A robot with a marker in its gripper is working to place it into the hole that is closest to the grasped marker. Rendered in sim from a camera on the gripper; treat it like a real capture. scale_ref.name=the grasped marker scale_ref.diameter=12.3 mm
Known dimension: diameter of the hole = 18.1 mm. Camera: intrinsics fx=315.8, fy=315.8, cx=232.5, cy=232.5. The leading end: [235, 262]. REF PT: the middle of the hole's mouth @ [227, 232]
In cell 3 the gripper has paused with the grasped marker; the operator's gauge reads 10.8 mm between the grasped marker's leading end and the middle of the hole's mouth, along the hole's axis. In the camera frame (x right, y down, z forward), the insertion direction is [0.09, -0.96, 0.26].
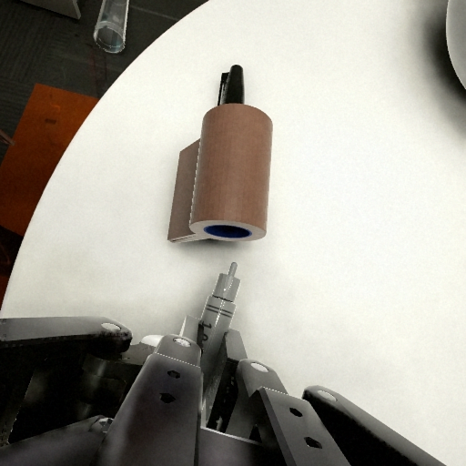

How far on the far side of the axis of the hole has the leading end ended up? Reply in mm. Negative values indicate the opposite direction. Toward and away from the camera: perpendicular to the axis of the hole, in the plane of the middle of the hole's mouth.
7.8

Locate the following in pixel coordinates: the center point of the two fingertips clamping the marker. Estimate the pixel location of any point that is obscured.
[204, 347]

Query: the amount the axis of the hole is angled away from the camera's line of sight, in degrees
75°

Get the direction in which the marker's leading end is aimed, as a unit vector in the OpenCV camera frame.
[0.31, -0.92, 0.25]

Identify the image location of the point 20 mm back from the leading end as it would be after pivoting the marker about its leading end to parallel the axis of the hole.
[231, 310]

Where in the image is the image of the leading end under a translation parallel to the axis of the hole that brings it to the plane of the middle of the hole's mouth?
[237, 237]

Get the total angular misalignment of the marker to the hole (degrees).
13°
